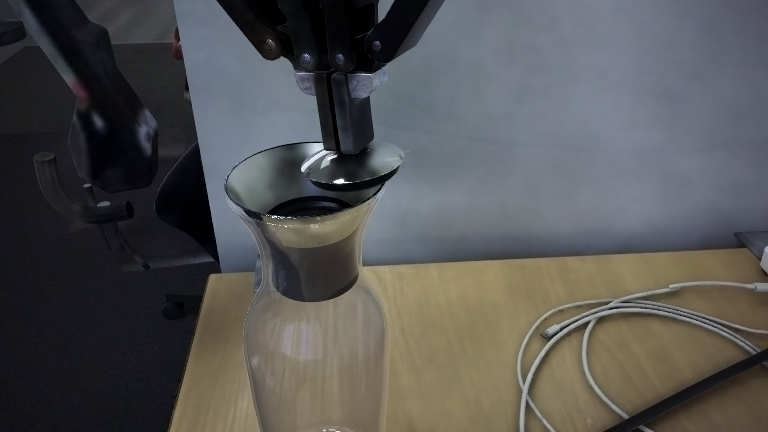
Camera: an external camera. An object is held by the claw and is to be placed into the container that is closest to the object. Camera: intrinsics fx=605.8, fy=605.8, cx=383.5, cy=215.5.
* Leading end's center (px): [354, 174]
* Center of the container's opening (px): [305, 176]
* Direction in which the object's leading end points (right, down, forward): [0.12, 0.88, 0.46]
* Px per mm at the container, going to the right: 2.0
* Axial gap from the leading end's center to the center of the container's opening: 5.4 mm
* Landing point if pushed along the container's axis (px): [354, 183]
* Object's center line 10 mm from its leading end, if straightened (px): [353, 155]
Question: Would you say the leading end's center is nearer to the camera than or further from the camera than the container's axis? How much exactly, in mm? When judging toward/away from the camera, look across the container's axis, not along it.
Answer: 10.3 mm nearer
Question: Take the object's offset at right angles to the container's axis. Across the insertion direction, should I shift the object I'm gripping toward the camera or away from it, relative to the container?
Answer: I should shift it away from the camera.
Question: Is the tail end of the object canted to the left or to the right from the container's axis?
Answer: Left
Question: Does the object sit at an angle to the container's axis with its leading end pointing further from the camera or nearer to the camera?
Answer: Nearer
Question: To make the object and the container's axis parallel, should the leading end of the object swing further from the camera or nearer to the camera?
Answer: Further
